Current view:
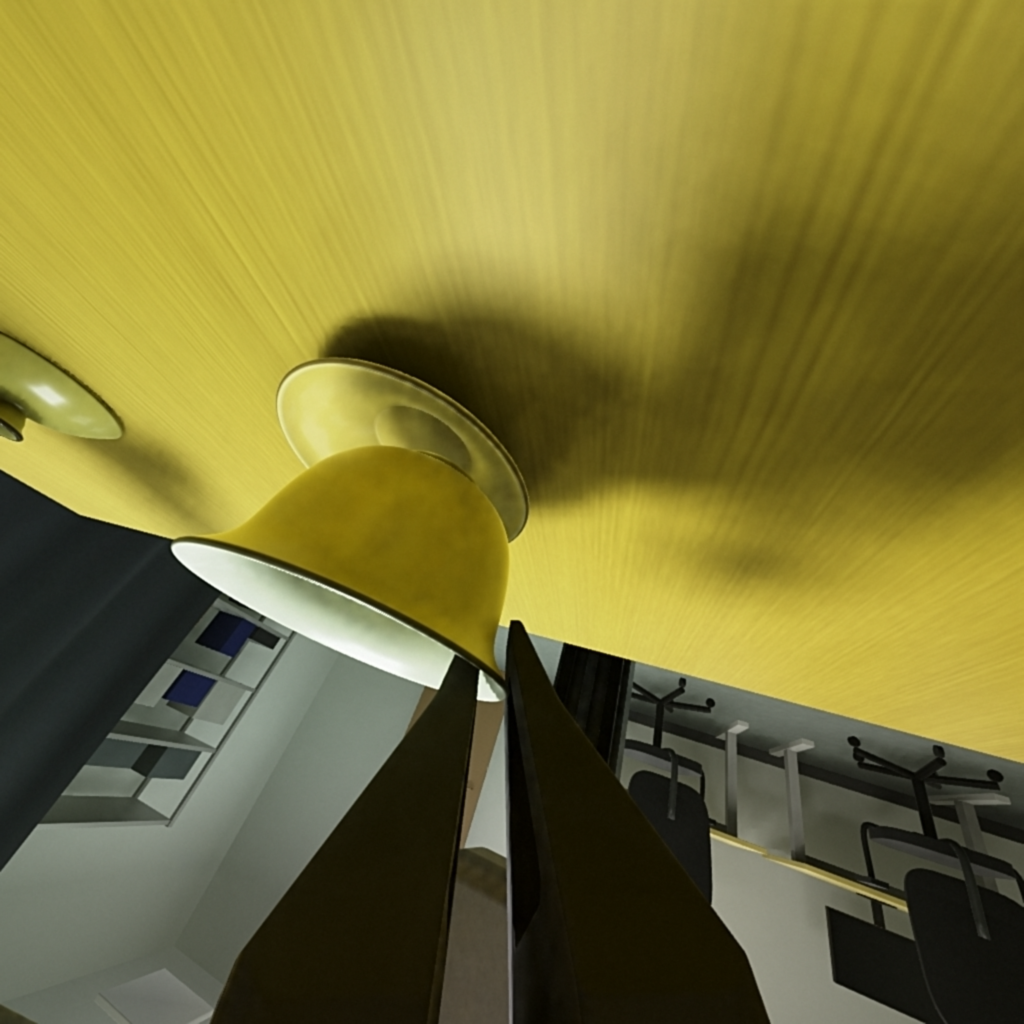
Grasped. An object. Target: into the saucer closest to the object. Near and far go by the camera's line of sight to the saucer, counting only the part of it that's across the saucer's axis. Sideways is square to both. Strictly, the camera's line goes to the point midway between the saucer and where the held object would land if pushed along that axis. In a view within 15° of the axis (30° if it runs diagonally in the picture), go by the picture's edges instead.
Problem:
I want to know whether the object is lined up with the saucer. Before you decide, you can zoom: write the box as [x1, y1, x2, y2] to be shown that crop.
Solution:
[110, 180, 690, 760]
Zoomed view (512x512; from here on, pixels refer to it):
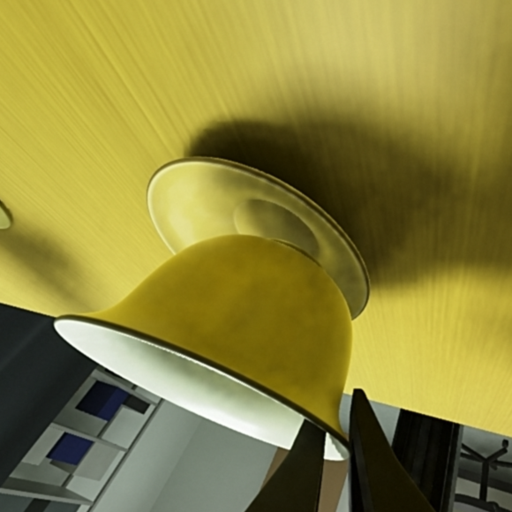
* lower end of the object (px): [289, 268]
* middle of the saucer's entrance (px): [258, 264]
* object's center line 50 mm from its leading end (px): [223, 386]
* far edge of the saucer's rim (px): [238, 303]
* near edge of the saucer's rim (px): [293, 197]
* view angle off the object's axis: 58.7°
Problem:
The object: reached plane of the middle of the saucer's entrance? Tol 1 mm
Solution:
yes
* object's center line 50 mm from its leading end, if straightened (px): [223, 385]
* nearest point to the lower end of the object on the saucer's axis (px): [257, 266]
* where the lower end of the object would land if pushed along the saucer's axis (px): [290, 266]
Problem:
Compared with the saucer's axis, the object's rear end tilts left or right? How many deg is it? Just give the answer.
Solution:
right, 0.3°
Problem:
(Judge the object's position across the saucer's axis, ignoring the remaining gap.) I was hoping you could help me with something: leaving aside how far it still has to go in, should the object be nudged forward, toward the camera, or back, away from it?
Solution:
back
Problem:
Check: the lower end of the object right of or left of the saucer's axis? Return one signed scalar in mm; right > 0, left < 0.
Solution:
11.0
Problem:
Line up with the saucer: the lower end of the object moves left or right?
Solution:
left
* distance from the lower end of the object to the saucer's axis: 15.6 mm
